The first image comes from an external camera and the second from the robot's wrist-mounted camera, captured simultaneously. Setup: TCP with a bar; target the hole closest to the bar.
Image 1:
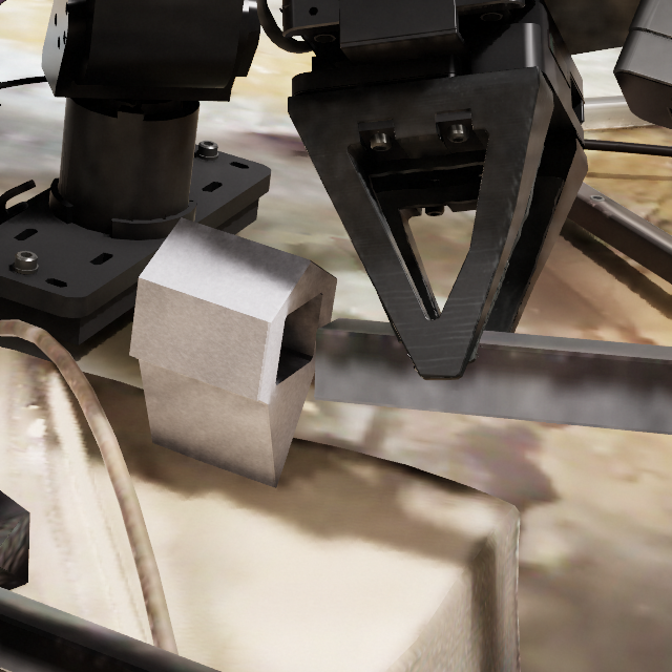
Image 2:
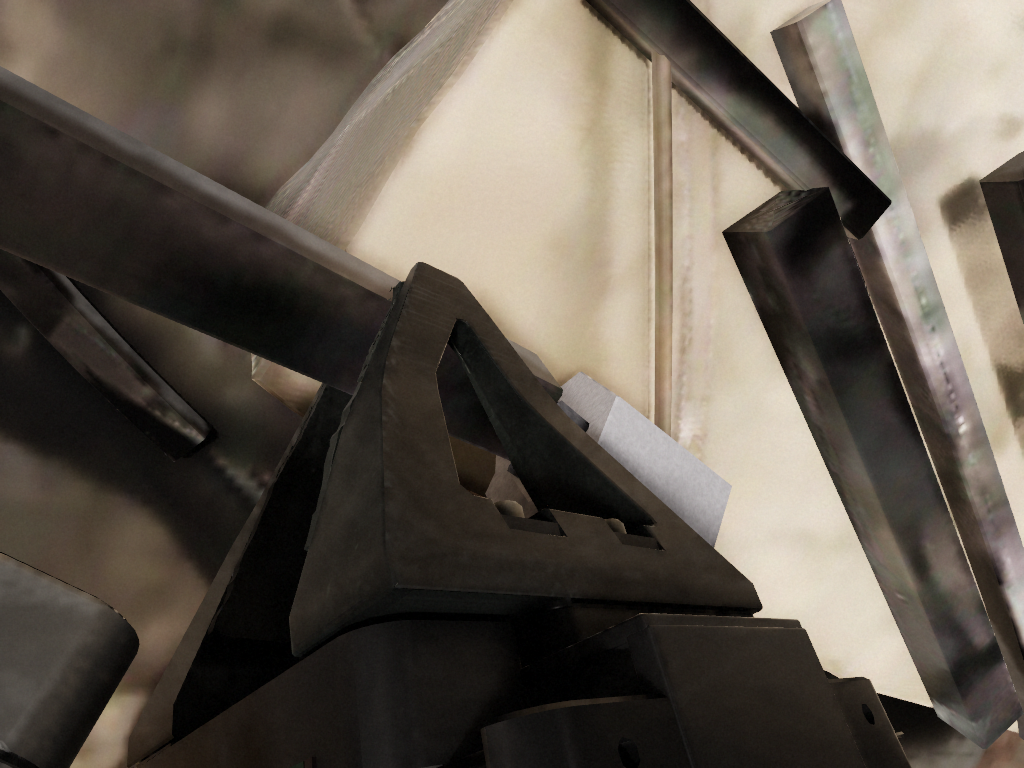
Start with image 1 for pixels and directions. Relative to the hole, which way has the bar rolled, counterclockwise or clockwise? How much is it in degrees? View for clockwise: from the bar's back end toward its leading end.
10° clockwise
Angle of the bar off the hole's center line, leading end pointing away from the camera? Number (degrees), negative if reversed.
-3
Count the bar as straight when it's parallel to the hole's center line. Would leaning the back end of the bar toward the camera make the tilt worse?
No
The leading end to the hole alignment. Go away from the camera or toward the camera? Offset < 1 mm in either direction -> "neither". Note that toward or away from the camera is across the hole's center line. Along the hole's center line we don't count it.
away
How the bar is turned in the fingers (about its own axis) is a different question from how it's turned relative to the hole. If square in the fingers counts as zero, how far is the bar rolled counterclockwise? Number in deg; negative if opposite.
+23
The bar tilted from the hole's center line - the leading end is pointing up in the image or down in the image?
down
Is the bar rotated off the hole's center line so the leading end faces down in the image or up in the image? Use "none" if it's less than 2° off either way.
down
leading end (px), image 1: [327, 358]
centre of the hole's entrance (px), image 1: [299, 338]
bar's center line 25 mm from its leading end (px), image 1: [414, 366]
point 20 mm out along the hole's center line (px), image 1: [363, 360]
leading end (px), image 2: [523, 406]
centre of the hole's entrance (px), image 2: [546, 448]
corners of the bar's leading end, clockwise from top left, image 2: [535, 352], [564, 391], [511, 463], [487, 418]
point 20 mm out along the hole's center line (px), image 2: [483, 404]
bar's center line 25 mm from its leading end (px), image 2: [437, 365]
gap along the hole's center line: 11.5 mm
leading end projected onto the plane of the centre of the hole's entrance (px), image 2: [558, 431]
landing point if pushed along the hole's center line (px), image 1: [290, 345]
